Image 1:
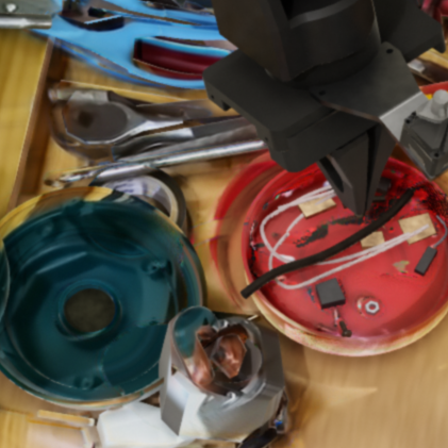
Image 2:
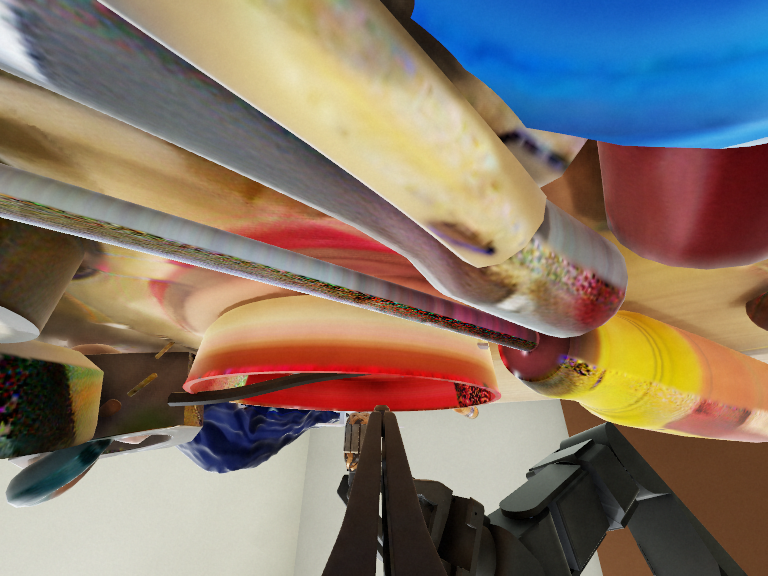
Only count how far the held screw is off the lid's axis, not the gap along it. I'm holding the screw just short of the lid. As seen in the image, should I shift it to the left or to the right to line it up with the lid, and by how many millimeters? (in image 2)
To the left, 12 mm
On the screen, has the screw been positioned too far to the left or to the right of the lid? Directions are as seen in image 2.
It has been positioned too far to the right.
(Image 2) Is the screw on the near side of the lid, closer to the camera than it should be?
Yes
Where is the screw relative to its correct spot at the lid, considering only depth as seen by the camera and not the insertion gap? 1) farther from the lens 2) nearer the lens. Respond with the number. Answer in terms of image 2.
2
